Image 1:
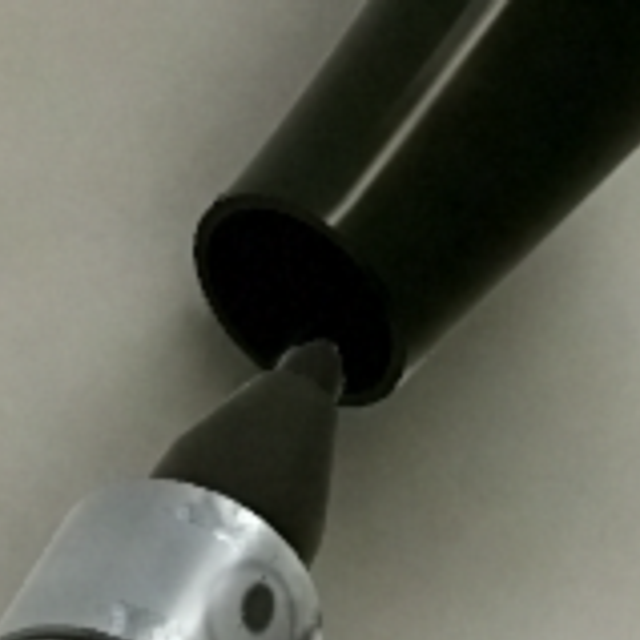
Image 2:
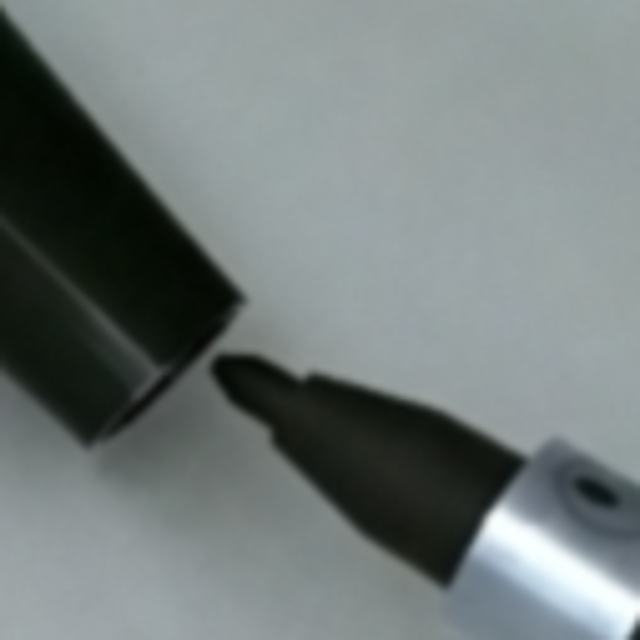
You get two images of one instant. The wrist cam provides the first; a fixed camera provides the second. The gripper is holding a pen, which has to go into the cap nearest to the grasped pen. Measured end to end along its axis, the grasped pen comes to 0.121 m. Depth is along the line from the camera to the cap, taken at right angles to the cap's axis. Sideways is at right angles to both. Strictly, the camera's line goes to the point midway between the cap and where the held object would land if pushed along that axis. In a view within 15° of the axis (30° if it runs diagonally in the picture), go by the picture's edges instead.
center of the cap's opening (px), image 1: [298, 303]
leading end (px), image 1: [327, 347]
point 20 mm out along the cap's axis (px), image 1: [100, 514]
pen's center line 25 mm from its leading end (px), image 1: [179, 608]
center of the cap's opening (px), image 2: [168, 376]
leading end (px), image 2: [212, 360]
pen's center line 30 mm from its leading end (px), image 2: [577, 578]
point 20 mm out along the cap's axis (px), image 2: [367, 580]
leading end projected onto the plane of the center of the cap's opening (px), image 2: [199, 347]
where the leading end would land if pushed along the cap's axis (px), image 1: [338, 334]

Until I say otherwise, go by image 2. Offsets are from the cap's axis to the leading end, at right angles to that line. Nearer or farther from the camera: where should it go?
nearer

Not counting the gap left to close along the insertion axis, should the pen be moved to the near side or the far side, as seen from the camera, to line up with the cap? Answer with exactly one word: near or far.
near

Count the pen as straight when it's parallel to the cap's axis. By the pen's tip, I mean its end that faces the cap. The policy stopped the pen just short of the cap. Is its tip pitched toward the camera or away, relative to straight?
Its tip is pitched away from the camera.

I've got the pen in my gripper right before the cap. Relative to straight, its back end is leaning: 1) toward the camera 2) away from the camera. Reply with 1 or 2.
1

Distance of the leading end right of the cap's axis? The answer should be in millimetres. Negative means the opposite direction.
3

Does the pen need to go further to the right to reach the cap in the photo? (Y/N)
N

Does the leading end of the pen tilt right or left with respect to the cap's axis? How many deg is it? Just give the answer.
left, 14 degrees
